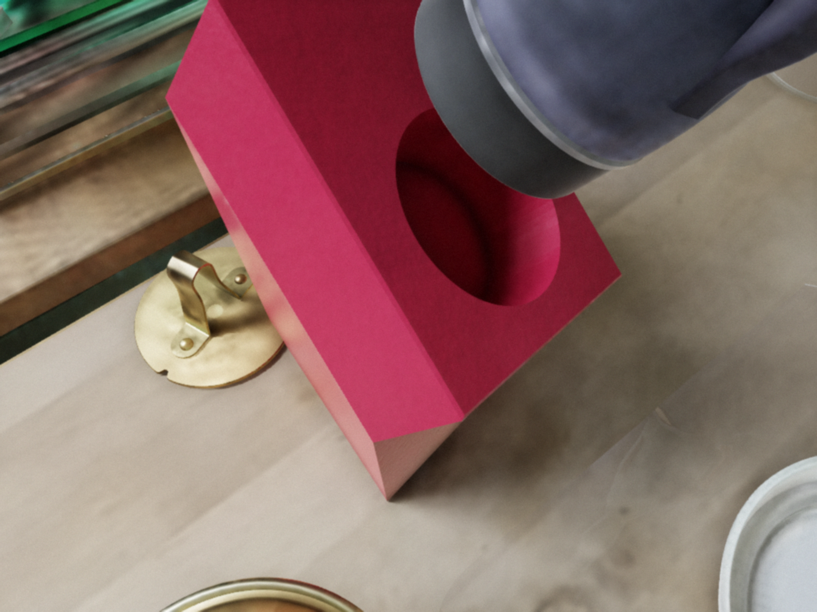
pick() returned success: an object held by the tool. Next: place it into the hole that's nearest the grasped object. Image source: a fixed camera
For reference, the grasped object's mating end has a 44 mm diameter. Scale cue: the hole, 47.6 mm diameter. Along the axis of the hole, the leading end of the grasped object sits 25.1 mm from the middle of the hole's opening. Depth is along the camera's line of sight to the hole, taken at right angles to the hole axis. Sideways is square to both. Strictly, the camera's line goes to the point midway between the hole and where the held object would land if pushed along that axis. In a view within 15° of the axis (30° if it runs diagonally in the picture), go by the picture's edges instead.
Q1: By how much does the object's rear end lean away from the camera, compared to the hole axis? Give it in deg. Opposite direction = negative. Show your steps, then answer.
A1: Leading end at (508, 90)
10 mm back along its center line: (551, 55)
If it were straight, that would be at (551, 55)
The difference has a component of 0.3 px away from the camera
At about 3.03 px/mm, that's 0.3 / 3.03 = 0.1 mm
Its rear end leans asin(0.1 / 10) = 1° that way, so its leading end points toward the camera
Answer: 1
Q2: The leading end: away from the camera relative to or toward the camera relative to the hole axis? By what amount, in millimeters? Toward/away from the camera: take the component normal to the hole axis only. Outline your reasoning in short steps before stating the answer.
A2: Leading end at (508, 90), hole at (486, 202)
Gap along the axis ≈ 25.1 mm
Pushed straight in, it lands at (425, 160)
Its miss has a component of 25.1 px toward the camera
Scale that way ≈ 3.05 px/mm
Offset = 25.1 / 3.05 = 8.2 mm
Answer: toward, 8.2 mm
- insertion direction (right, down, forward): [-0.57, 0.30, 0.77]
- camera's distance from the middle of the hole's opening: 13.5 cm
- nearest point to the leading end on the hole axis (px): (574, 144)
